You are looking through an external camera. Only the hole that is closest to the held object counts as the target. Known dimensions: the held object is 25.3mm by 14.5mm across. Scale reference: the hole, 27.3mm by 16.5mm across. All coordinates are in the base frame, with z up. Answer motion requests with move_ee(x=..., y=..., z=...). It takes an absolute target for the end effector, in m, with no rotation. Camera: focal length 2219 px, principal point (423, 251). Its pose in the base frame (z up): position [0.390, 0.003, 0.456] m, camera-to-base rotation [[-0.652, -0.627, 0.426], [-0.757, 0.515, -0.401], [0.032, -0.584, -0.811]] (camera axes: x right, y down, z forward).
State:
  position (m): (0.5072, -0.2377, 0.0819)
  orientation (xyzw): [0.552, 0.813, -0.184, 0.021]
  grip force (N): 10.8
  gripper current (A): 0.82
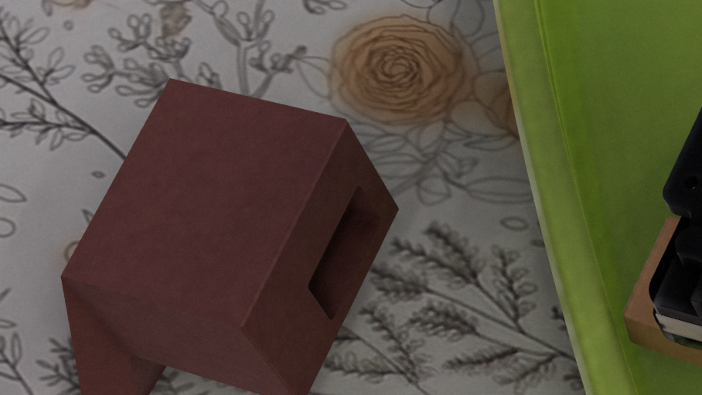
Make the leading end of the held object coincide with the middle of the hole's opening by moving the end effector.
move_ee(x=0.5658, y=-0.2029, z=0.0589)
